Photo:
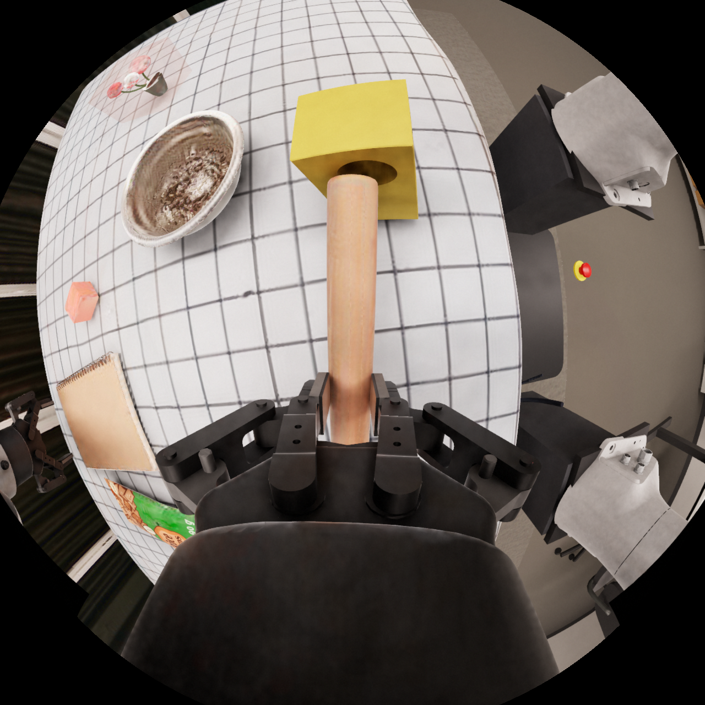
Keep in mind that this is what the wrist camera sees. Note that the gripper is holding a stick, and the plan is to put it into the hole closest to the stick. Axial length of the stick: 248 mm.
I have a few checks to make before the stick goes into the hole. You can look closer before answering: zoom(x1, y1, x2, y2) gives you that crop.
zoom(230, 130, 480, 380)
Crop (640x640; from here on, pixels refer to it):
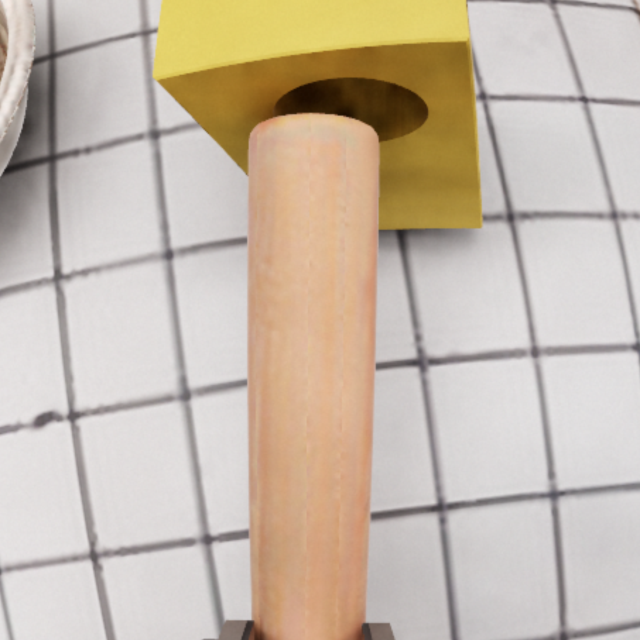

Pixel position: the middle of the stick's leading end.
[313, 125]

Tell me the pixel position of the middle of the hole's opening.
[350, 113]

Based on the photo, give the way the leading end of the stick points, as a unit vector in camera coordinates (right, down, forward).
[0.01, -0.93, -0.36]

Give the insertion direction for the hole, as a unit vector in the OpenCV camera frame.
[0.01, -0.99, -0.16]

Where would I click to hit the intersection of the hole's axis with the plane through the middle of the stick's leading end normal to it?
[350, 127]

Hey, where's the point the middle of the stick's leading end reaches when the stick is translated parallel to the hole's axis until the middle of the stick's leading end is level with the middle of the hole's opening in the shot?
[313, 111]

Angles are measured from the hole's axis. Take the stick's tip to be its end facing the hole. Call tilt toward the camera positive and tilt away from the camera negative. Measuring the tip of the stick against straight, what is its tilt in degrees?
+11.8°

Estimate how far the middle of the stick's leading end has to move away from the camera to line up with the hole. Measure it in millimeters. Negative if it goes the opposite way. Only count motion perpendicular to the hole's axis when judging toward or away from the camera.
0.7

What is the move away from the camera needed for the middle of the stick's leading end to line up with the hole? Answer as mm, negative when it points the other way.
0.7
